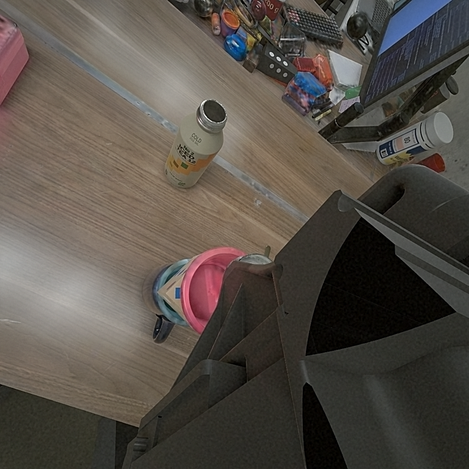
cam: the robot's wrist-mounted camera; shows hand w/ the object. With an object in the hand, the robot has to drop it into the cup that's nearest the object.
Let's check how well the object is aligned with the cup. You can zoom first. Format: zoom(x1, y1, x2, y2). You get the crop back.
zoom(130, 190, 300, 360)
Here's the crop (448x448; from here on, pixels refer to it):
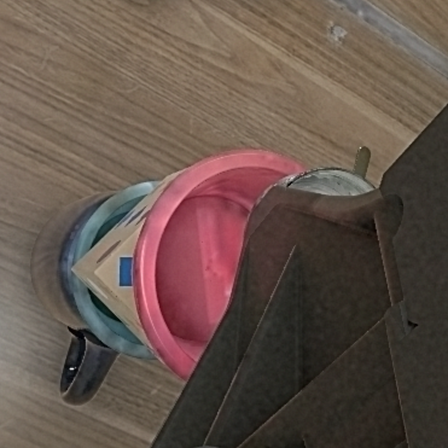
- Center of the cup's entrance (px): x=257, y=269
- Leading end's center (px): x=306, y=244
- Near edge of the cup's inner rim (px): x=155, y=269
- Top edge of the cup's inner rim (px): x=258, y=166
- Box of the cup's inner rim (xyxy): [156, 167, 345, 379]
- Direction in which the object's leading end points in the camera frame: [-0.41, 0.16, 0.90]
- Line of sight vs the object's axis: 27°
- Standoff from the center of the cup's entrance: 24.9 mm
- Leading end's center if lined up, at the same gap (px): x=296, y=271
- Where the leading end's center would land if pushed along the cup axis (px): x=267, y=245
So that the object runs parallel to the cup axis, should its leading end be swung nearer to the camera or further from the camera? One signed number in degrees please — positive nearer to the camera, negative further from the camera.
1
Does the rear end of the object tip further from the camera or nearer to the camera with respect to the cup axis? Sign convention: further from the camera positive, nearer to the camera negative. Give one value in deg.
-1
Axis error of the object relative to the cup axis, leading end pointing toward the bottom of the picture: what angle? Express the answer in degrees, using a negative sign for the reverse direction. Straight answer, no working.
-2
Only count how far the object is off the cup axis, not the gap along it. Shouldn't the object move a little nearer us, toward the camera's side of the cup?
Yes
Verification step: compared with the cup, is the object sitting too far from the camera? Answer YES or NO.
YES
